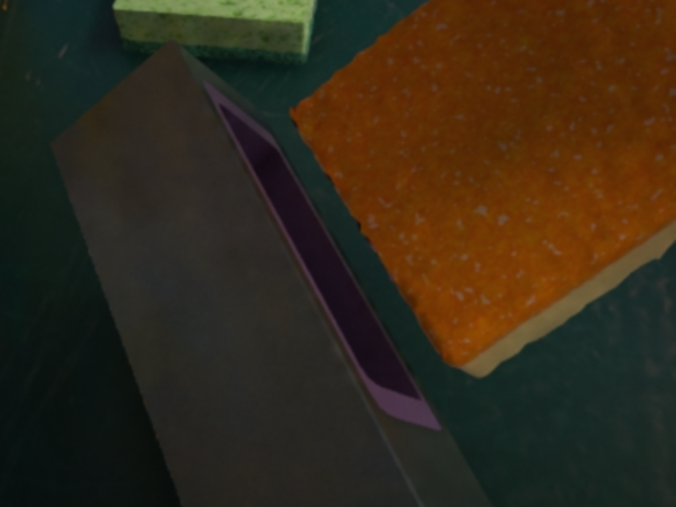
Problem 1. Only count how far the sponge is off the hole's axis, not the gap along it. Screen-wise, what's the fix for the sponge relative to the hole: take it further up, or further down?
Take it further up on the screen.

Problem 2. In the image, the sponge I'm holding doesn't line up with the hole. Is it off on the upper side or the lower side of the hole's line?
lower

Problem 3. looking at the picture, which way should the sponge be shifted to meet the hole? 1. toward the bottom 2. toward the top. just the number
2
